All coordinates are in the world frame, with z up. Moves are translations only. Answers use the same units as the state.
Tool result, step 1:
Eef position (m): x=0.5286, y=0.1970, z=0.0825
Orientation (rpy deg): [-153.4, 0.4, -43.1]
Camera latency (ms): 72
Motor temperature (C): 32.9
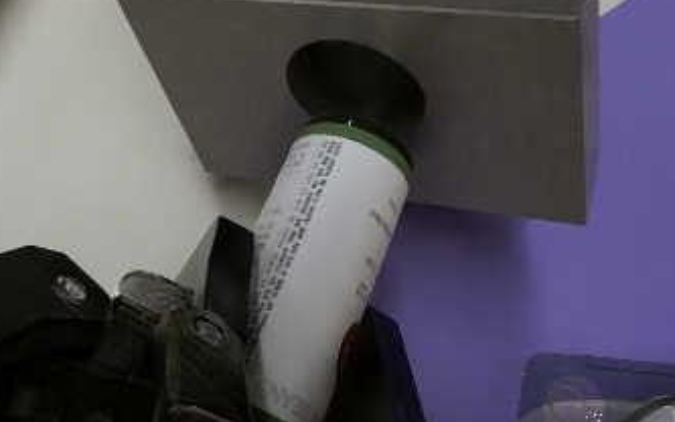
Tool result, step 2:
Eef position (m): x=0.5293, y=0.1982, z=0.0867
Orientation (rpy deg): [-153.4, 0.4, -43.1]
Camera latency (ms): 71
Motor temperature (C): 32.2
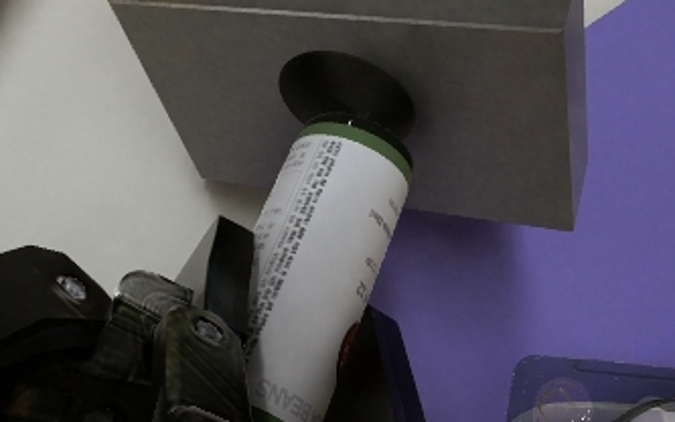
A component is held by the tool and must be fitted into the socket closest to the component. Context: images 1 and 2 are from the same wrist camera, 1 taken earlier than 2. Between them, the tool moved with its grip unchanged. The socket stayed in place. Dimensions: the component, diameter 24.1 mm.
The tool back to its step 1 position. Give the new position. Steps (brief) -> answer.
Now at x=0.5293, y=0.1982, z=0.0867
Move by x=-0.0007, y=-0.0012, z=-0.0042
x: 0.5293 - 0.0007 = 0.5286
y: 0.1982 - 0.0012 = 0.1970
z: 0.0867 - 0.0042 = 0.0825
Final answer: x=0.5286, y=0.1970, z=0.0825
